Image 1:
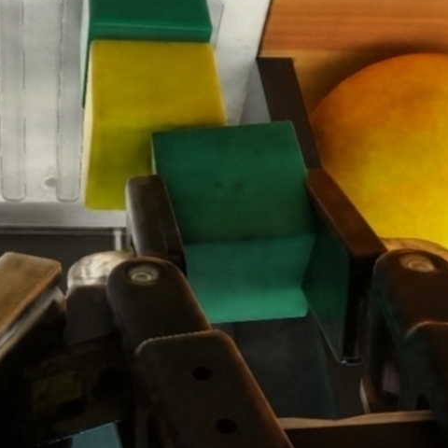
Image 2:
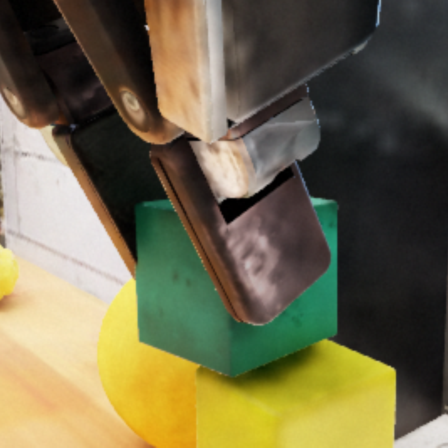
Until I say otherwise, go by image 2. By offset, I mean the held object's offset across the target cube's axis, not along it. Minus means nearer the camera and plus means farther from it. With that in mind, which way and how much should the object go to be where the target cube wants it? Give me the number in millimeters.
-9 mm

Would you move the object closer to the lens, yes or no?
Yes

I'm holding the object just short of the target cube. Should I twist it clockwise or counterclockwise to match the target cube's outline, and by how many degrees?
Clockwise, 8 degrees.

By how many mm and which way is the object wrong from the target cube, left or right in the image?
12 mm left

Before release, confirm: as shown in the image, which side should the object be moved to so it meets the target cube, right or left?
Right

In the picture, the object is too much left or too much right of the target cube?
Too much left
